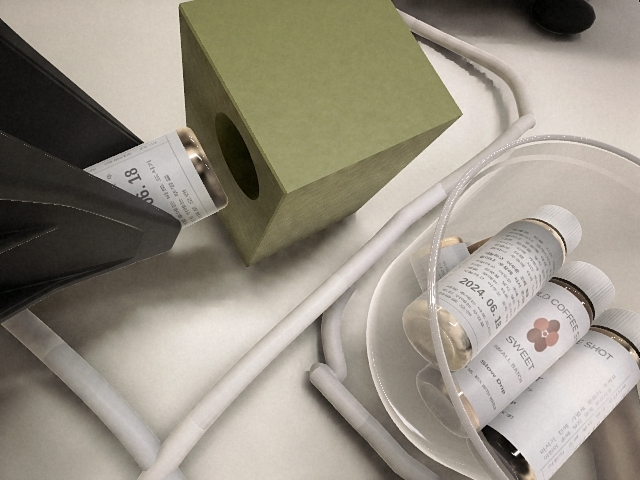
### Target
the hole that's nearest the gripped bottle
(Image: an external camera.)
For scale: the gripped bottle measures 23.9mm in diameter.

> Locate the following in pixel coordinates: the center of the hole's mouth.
[236, 157]
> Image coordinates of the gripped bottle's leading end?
[210, 165]
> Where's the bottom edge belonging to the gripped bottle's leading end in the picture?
[230, 204]
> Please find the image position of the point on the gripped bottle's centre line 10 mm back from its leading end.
[176, 181]
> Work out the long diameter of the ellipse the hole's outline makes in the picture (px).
96
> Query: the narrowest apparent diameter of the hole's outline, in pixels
25
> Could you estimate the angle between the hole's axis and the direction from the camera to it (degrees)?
74
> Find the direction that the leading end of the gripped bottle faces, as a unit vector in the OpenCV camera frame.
[0.87, -0.46, 0.17]
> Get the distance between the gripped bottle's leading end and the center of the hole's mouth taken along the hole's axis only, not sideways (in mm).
6.2
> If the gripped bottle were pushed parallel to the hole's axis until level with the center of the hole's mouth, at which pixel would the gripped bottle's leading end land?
[231, 157]
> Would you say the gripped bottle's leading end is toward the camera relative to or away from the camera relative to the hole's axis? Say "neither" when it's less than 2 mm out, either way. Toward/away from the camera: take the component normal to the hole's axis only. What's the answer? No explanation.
away
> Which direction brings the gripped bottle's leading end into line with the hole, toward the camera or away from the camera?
toward
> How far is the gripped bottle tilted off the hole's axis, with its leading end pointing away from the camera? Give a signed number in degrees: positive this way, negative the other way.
-11
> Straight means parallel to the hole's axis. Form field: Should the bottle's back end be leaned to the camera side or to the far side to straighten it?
The back end should be leaned 11° to the camera side.
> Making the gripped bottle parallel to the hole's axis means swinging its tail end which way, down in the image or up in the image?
up
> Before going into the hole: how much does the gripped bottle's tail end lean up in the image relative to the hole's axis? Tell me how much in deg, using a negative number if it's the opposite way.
-3
